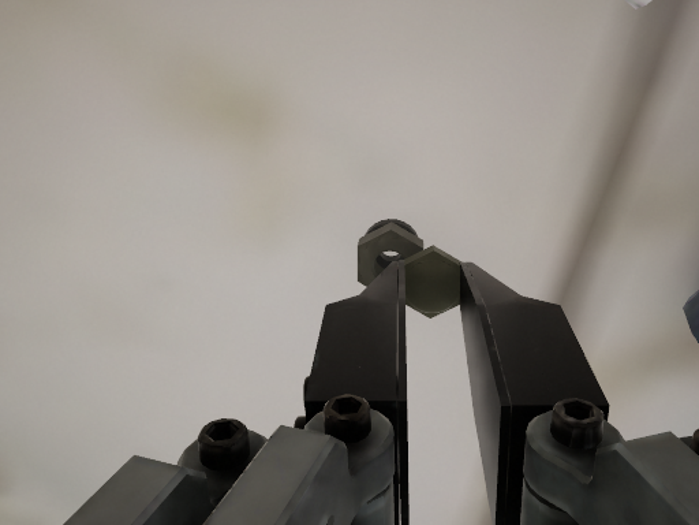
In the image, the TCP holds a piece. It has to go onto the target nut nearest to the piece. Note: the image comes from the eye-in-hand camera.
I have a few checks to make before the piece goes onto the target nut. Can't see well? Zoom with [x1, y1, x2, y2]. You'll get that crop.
[300, 160, 550, 410]
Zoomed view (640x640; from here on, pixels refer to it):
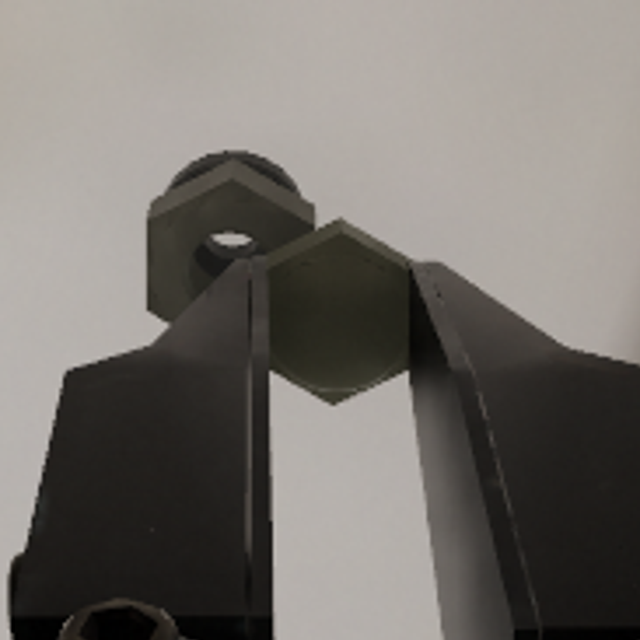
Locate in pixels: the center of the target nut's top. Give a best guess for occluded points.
[230, 272]
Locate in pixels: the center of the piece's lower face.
[335, 301]
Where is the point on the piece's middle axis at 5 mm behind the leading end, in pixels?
[338, 325]
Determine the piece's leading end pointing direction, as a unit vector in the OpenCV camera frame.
[0.07, -0.36, 0.93]
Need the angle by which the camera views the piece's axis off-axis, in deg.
23 degrees
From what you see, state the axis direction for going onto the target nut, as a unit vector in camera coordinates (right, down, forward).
[0.09, -0.38, 0.92]
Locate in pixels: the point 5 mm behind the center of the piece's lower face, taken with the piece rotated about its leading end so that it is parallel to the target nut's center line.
[336, 327]
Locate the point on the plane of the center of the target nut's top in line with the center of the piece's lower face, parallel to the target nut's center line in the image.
[334, 289]
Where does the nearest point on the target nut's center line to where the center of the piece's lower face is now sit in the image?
[229, 284]
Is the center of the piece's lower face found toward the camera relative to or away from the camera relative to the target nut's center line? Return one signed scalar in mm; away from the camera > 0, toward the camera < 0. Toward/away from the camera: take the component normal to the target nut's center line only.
1.4
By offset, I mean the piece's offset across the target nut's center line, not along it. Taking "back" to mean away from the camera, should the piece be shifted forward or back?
forward
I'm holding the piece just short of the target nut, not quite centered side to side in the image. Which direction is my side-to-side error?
Rightward.
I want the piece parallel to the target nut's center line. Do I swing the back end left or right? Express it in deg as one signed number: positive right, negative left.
-1
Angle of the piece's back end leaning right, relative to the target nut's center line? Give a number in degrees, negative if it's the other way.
1
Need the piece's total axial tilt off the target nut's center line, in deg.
2 degrees
